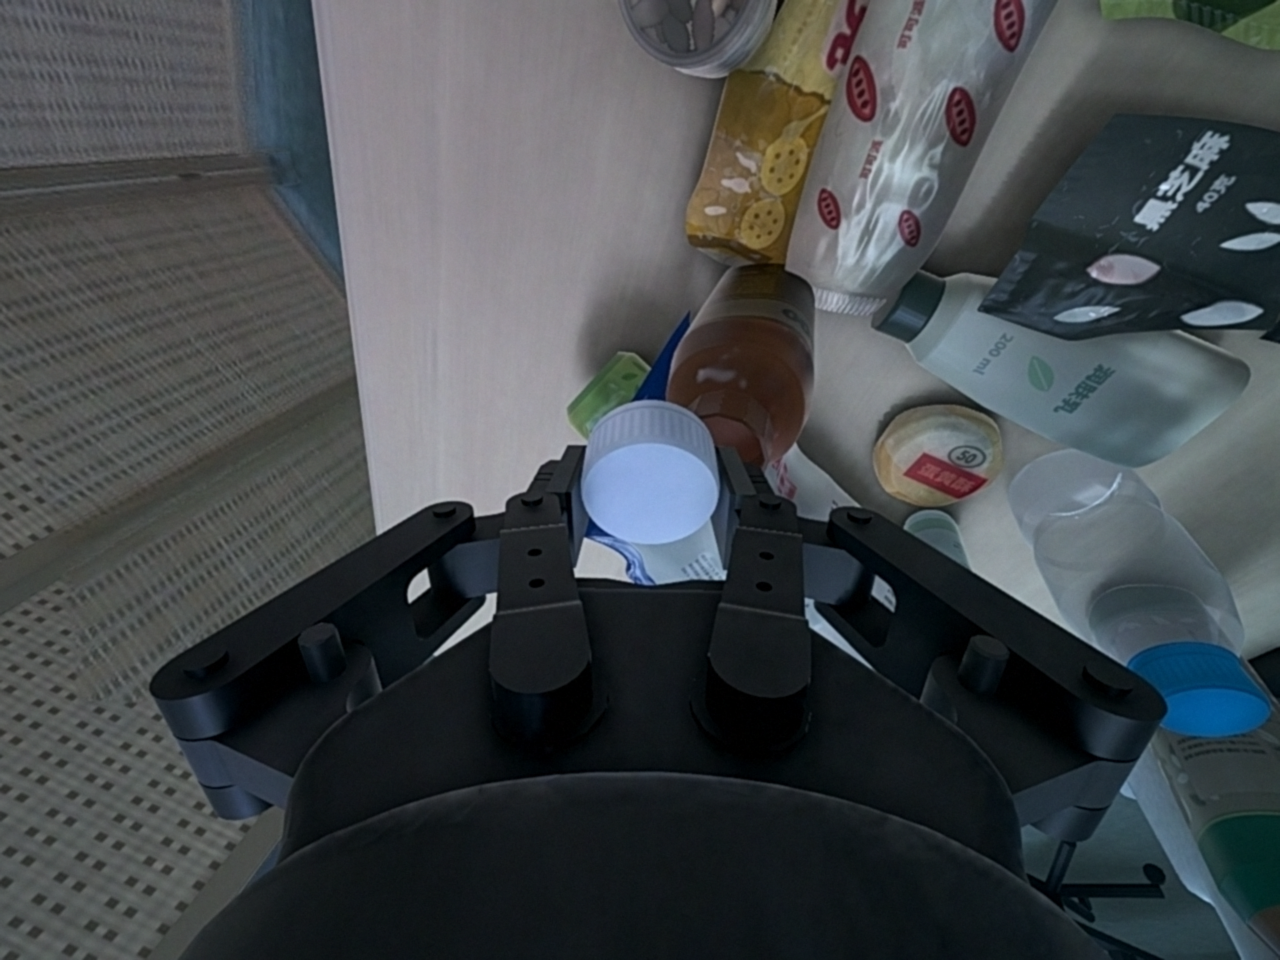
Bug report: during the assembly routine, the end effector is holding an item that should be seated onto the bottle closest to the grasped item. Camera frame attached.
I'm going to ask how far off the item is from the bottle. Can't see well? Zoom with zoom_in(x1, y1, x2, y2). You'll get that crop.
zoom_in(540, 320, 890, 670)
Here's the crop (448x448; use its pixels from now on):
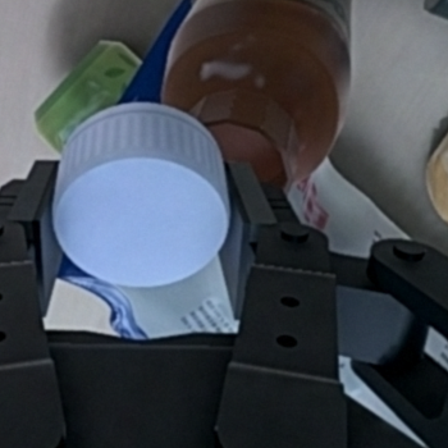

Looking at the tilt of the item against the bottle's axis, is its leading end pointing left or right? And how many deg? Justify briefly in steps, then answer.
Leading end at [141, 169]
20 mm back along its center line: [140, 225]
If it were straight, that would be at [115, 219]
The difference has a component of 25.3 px right
At about 4.64 px/mm, that's 25.3 / 4.64 = 5.5 mm
Its tail end leans asin(5.5 / 20) = 16° that way, so its leading end points left
=> left, 16 deg

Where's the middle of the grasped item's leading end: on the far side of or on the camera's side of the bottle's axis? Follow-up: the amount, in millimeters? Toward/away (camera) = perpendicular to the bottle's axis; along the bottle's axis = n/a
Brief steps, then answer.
Leading end at [141, 169], bottle at [228, 175]
Gap along the axis ≈ 16.9 mm
Pushed straight on, it lands at [158, 135]
Its miss has a component of 11.5 px towards the camera
Scale that way ≈ 3.23 px/mm
Offset = 11.5 / 3.23 = 3.6 mm
=> camera's side, 3.6 mm

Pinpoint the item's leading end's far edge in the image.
[121, 227]

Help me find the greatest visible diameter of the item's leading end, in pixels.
161 px

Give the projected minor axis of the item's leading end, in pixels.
129 px

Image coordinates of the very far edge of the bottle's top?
[207, 220]

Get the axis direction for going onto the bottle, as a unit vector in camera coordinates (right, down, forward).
[0.29, -0.57, 0.77]

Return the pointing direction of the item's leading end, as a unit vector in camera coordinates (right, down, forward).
[0.02, -0.64, 0.77]

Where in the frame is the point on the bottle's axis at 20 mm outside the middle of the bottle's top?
[214, 220]

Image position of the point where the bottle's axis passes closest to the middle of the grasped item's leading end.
[216, 212]
